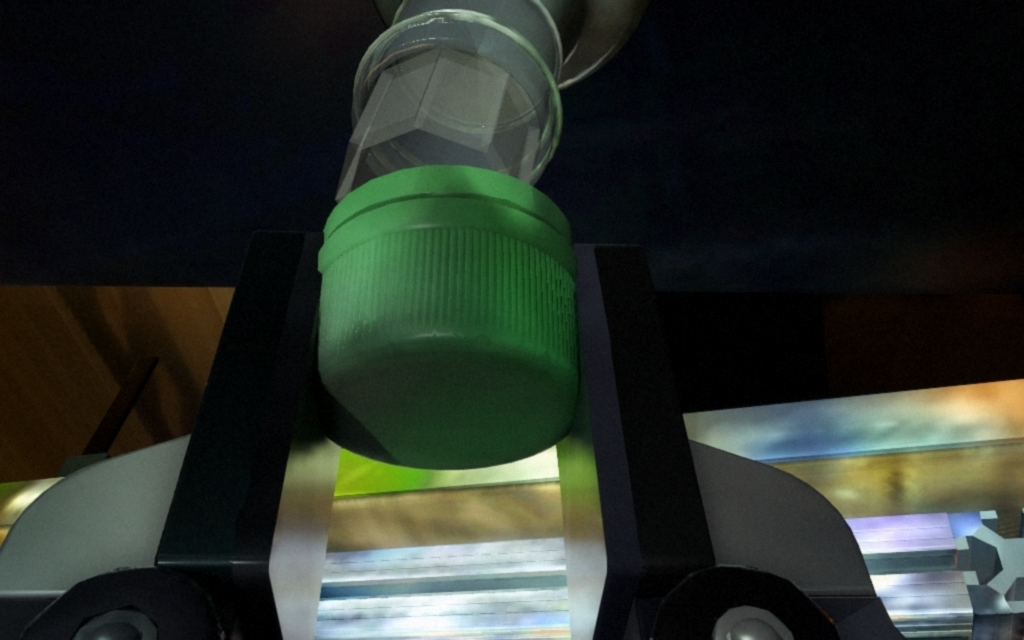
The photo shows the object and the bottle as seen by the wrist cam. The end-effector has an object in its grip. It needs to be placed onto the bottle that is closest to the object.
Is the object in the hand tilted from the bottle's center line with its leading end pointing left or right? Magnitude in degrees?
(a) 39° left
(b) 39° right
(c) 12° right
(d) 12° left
d

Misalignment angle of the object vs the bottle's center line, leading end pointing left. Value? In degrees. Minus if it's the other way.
12

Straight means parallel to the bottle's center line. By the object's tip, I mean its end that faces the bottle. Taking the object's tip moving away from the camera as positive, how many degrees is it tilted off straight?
-10°

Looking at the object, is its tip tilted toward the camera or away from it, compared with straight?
toward

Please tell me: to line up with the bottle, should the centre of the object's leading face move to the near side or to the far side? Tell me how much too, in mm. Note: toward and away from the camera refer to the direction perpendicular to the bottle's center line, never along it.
far side, 1.2 mm

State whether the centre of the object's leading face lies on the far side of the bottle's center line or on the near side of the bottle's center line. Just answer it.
near side

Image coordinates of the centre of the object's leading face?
(449, 250)

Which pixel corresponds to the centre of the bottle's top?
(428, 201)

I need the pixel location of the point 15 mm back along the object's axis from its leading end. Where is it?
(447, 381)

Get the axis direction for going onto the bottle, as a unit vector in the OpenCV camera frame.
[0.12, -0.68, 0.72]

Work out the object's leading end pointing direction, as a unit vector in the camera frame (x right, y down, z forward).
[-0.03, -0.83, 0.55]

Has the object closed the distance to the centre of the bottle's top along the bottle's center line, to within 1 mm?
no

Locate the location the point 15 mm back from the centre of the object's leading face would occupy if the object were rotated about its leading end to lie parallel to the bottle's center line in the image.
(419, 357)

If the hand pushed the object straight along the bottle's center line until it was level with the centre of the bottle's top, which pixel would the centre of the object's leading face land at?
(462, 202)

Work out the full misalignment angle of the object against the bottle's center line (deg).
15°
